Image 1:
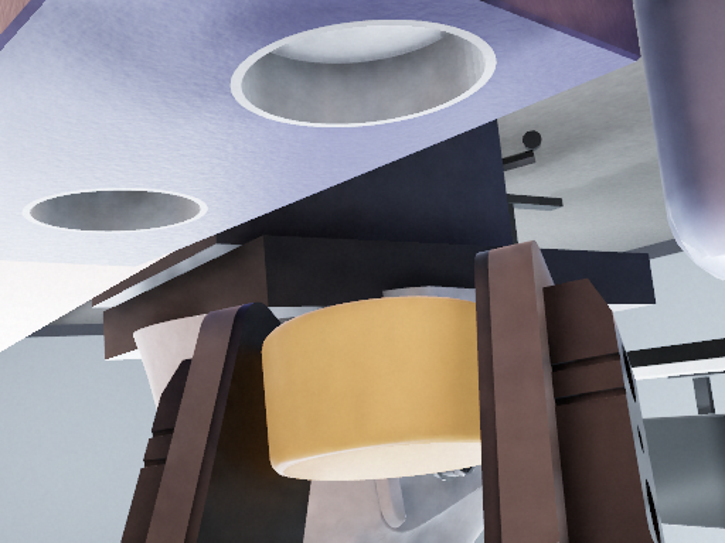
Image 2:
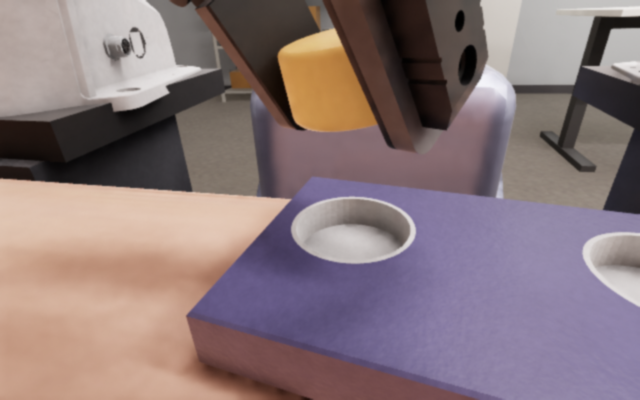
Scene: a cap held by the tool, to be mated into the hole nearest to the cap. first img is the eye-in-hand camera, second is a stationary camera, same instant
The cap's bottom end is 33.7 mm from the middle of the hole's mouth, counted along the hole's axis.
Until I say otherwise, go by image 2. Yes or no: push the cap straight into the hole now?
No. Swing the cap's rear end 10° right and 5° away from the camera, pivoting on its leading end. Move the cap 0.8 mm left. Then guide it straight in.
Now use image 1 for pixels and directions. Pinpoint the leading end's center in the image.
(383, 333)
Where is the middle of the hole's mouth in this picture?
(363, 81)
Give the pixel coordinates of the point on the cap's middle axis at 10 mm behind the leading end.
(391, 411)
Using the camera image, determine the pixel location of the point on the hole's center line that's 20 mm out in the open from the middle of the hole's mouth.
(378, 227)
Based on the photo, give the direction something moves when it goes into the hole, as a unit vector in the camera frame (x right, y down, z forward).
[-0.09, -0.98, 0.16]
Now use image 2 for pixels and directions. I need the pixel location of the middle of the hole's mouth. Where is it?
(352, 225)
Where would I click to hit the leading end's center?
(356, 106)
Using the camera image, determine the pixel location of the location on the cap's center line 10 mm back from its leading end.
(349, 64)
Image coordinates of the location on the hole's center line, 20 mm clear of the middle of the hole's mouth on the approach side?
(353, 159)
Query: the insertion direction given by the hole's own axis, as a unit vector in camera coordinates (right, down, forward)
[0.04, 0.88, 0.47]
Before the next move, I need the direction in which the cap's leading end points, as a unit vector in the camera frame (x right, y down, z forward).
[0.22, 0.83, 0.52]
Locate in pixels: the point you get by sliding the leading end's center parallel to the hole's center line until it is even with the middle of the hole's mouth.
(355, 225)
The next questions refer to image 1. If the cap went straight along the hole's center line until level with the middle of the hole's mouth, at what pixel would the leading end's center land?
(359, 83)
